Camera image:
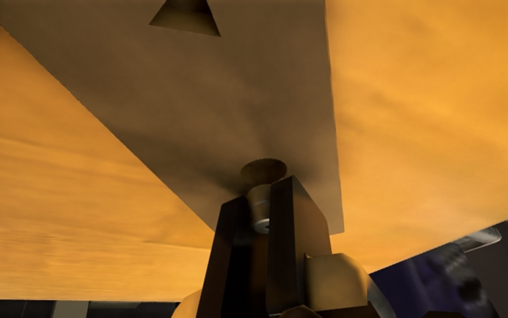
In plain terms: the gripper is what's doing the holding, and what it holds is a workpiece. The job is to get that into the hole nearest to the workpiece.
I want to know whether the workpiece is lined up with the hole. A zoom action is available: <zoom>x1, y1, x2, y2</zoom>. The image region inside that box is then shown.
<zoom>210, 120, 320, 230</zoom>
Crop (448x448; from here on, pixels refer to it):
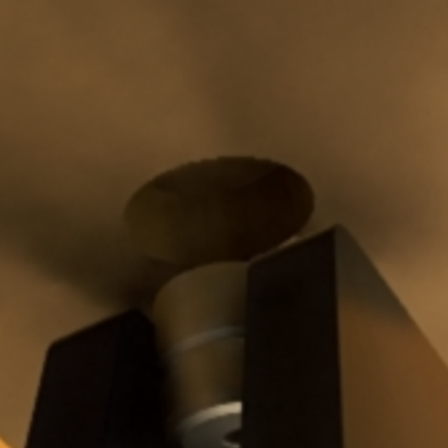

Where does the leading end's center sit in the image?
[225, 297]

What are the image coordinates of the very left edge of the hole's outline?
[122, 228]

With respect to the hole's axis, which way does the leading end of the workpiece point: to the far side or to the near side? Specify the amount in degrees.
far side, 1 degree

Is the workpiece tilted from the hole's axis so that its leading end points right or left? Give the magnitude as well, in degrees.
right, 1 degree

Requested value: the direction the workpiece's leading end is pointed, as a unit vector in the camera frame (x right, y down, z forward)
[-0.09, -0.80, 0.59]

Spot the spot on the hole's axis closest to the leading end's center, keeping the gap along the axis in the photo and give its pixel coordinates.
[225, 261]

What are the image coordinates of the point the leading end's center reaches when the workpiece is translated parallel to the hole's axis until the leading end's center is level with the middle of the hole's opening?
[218, 251]

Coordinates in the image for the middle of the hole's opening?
[218, 214]

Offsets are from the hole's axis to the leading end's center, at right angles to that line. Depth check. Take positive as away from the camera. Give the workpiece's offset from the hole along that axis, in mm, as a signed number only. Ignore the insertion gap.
+5.0

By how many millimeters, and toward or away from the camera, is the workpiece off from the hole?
5.0 mm away from the camera.

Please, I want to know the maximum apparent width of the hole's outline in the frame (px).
194 px

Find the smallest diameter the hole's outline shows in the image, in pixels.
106 px

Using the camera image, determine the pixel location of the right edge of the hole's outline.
[315, 200]

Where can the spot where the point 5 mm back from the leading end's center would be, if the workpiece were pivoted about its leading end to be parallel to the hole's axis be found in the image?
[233, 359]

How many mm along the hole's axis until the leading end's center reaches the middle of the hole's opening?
3.9 mm
